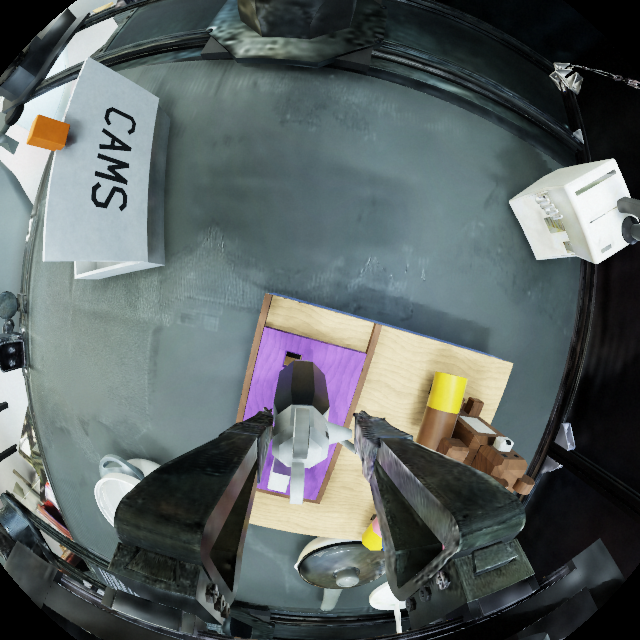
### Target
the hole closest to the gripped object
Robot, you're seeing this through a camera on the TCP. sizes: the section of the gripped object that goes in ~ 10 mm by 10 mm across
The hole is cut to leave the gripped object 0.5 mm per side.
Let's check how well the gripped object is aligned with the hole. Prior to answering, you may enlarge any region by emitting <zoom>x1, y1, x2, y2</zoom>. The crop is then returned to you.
<zoom>270, 350, 370, 450</zoom>
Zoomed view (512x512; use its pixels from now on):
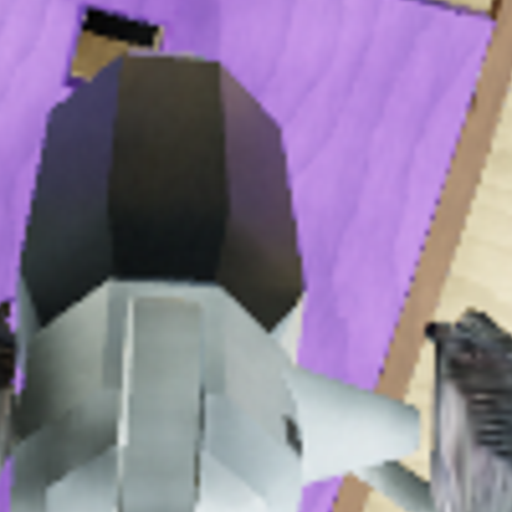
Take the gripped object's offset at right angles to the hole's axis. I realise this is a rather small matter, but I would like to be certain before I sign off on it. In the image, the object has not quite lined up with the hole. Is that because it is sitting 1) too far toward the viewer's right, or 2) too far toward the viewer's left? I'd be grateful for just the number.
1
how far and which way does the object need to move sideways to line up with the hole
6.9 mm left
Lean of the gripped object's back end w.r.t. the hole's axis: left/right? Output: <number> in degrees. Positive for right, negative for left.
0
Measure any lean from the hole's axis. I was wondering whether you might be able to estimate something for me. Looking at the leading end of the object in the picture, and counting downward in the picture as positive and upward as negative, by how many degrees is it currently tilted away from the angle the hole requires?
-8°
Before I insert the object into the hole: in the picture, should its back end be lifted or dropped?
Lifted
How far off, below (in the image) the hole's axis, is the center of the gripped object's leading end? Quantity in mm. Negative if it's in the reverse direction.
+0.4
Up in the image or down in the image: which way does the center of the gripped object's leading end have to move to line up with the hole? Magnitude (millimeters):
up, 0.4 mm
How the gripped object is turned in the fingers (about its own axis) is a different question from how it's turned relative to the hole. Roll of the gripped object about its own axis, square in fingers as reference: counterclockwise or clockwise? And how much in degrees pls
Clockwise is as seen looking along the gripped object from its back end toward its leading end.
clockwise, 1 deg
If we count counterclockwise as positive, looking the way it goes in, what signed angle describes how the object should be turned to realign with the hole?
-11°
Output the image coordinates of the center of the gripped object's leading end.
(164, 76)
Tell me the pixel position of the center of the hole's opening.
(114, 57)
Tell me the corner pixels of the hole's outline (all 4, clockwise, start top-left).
(83, 4), (168, 27), (145, 108), (62, 86)
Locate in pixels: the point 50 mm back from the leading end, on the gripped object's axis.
(159, 281)
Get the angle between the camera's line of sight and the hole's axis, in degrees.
15 deg
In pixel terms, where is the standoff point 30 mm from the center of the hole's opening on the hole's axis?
(101, 123)
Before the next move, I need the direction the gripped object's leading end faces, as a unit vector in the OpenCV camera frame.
[-0.05, -0.25, 0.97]
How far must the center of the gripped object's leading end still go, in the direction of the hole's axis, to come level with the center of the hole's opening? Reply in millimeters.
Can't tell exactly from nearly end-on: probably 0 to 18 mm. A side view would help.
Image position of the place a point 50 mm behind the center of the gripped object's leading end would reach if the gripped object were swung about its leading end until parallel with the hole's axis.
(155, 215)
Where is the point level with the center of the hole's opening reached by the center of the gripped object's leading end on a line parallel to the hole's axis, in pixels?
(165, 59)
